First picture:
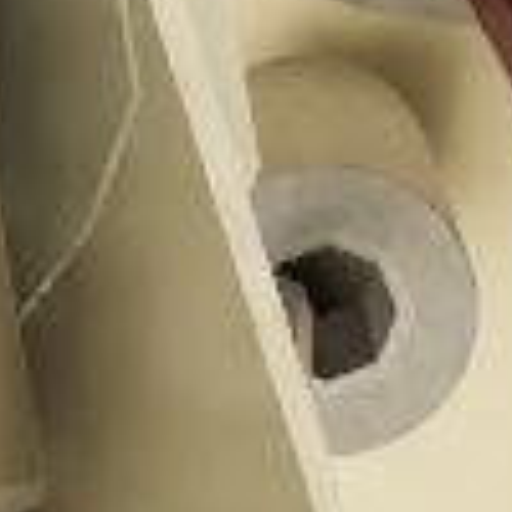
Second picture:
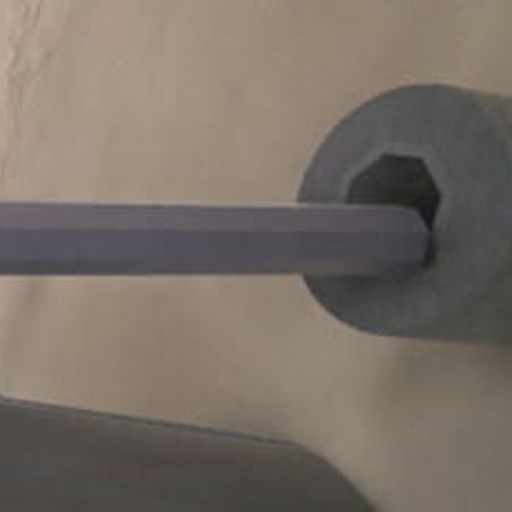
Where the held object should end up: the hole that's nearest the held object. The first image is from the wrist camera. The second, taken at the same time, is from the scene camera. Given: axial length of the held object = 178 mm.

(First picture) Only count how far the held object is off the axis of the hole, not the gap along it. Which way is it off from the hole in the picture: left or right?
Left
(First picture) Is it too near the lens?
Yes
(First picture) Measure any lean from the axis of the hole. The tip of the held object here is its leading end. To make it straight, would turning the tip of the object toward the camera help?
Yes
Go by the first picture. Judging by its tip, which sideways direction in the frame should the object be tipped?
Left
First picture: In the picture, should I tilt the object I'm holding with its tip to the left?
Yes
